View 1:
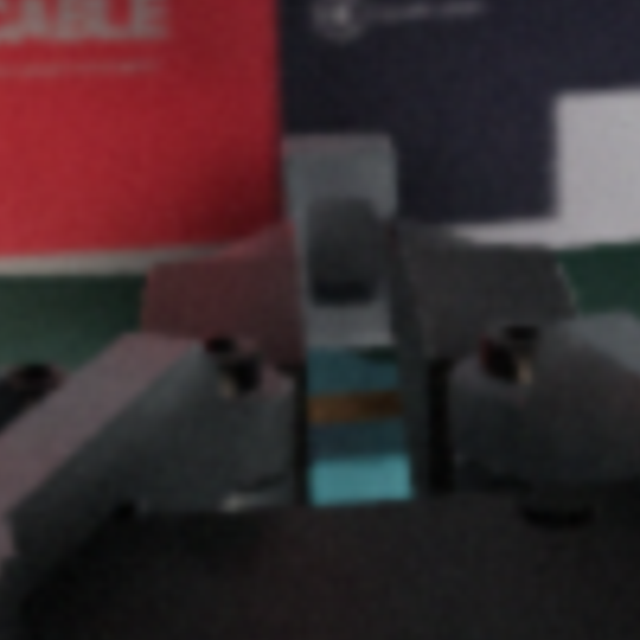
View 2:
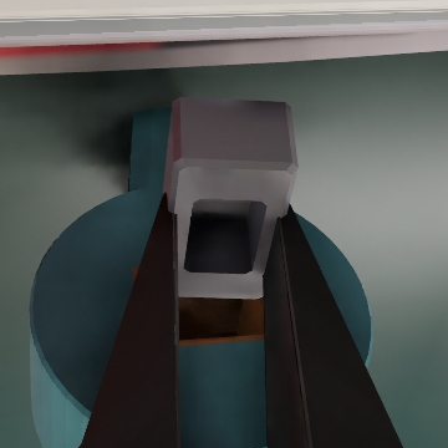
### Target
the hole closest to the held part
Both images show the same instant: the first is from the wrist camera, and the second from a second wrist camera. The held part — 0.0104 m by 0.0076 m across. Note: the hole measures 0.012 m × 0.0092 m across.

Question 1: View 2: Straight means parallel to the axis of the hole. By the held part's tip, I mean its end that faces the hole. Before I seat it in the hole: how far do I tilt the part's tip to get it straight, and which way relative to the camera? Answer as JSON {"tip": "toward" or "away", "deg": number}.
{"tip": "toward", "deg": 4.3}

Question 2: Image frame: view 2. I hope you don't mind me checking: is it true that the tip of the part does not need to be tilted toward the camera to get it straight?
No

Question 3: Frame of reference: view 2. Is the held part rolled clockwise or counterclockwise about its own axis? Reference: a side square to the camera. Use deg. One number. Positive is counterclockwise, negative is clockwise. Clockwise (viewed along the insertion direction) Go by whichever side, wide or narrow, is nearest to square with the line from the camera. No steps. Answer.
10.3

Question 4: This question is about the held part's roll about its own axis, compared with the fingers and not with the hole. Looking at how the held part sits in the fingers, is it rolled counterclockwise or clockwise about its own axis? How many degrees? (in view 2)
Counterclockwise, 1.0°

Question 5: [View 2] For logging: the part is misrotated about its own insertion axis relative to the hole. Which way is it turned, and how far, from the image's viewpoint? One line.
clockwise 7.3 degrees

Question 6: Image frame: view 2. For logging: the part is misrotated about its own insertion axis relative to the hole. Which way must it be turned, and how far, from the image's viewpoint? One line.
counterclockwise 7.3 degrees

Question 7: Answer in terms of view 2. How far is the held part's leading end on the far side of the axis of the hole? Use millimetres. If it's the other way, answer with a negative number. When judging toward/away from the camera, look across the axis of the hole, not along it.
-1.9

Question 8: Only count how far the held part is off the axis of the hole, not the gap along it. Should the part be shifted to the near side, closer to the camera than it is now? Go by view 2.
No
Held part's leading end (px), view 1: [342, 337]
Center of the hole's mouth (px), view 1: [344, 407]
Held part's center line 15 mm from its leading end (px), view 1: [338, 189]
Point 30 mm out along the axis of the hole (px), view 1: [337, 109]
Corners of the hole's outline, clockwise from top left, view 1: [277, 399], [395, 391], [414, 414], [292, 424]
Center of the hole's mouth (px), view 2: [203, 302]
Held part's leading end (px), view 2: [210, 268]
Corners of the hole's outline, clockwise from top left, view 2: [141, 272], [250, 265], [268, 334], [152, 342]
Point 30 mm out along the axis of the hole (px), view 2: [240, 80]
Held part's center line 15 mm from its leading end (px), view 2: [228, 167]
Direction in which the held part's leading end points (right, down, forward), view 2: [-0.08, 0.66, 0.75]
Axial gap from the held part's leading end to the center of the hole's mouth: 7.7 mm
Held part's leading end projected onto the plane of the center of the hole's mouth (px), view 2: [202, 316]
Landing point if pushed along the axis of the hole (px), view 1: [344, 412]

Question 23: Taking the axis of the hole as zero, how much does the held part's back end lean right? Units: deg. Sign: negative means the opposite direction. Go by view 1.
-0.2
